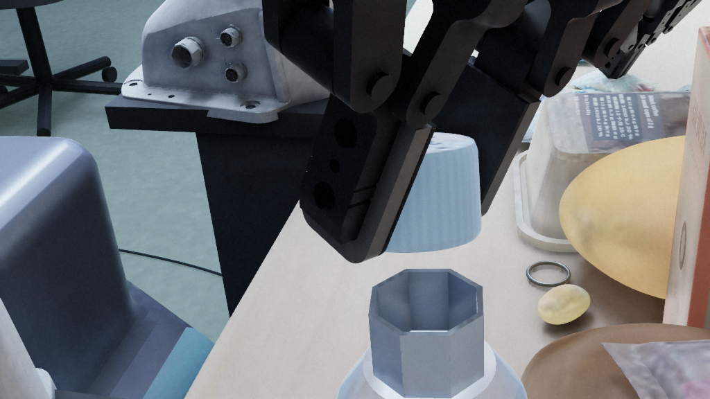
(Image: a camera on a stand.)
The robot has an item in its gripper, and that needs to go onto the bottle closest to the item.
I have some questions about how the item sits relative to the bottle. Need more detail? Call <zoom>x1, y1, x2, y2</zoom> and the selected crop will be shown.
<zoom>230, 140, 480, 390</zoom>
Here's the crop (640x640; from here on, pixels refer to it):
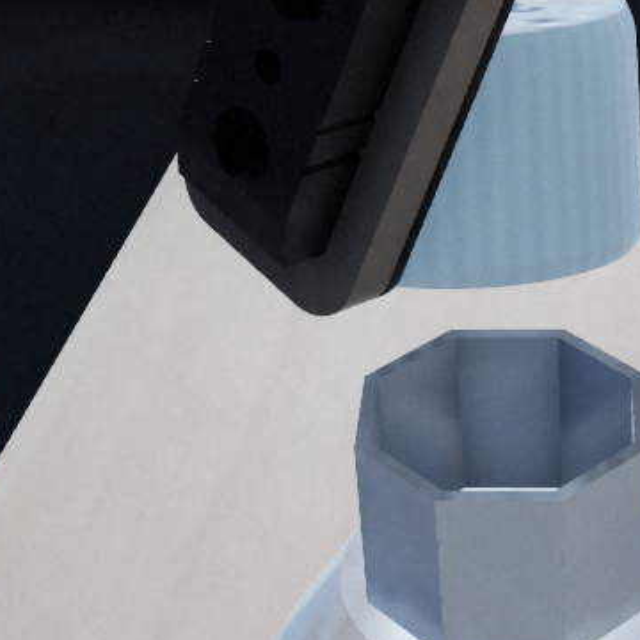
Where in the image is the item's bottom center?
(463, 238)
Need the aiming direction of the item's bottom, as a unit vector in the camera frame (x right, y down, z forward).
[0.05, 0.97, 0.23]
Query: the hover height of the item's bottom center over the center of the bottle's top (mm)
11.2 mm
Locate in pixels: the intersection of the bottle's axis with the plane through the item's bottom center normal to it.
(497, 308)
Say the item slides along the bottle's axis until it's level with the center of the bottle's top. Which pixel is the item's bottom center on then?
(468, 336)
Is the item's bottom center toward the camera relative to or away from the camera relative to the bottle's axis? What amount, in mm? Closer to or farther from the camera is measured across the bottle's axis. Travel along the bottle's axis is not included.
away, 12.3 mm
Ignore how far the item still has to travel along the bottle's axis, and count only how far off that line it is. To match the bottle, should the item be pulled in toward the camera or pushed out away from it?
Pulled in
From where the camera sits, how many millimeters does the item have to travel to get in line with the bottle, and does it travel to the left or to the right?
2.8 mm, to the right
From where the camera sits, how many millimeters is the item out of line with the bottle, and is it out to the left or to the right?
2.8 mm, to the left
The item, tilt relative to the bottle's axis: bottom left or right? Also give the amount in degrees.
left, 1.0°
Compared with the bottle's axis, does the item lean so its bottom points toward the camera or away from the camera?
toward
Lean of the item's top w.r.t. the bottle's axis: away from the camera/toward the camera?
away
